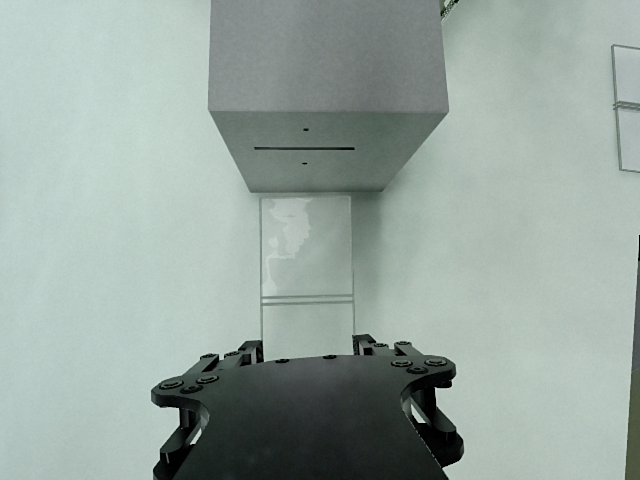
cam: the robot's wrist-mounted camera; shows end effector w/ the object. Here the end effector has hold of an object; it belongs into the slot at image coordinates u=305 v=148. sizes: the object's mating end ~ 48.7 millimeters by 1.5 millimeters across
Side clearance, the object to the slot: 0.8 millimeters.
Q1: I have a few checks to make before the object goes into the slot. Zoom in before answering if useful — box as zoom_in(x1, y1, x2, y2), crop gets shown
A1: zoom_in(150, 60, 490, 400)
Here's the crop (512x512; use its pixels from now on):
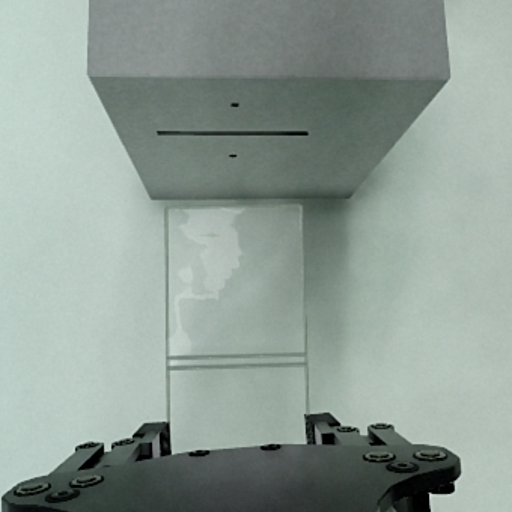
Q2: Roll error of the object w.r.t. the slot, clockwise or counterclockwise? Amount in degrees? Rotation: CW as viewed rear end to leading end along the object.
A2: 1 deg counterclockwise
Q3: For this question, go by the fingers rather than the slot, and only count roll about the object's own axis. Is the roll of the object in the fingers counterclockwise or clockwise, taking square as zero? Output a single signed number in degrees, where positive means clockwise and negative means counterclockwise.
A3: 1
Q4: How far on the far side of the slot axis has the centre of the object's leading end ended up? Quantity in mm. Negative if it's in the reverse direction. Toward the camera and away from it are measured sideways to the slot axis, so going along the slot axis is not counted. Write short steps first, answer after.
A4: Leading end at (234, 205), slot at (233, 133)
Gap along the axis ≈ 20.5 mm
Pushed straight in, it lands at (233, 150)
Its miss has a component of 16.9 px farther from the camera
Scale that way ≈ 1.21 px/mm
Offset = 16.9 / 1.21 = 14.0 mm
Answer: 14.0
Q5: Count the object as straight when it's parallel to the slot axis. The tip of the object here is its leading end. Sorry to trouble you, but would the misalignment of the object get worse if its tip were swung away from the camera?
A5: No
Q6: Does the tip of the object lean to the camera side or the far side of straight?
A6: It leans to the camera side, by 5°.
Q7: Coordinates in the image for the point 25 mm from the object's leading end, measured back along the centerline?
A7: (235, 276)
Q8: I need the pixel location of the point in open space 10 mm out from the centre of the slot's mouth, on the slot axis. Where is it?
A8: (234, 162)
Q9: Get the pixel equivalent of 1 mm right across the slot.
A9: 3.0
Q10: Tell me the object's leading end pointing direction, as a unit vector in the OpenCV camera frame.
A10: [-0.02, -1.00, 0.07]
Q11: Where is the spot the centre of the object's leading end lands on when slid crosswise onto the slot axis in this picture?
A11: (235, 192)
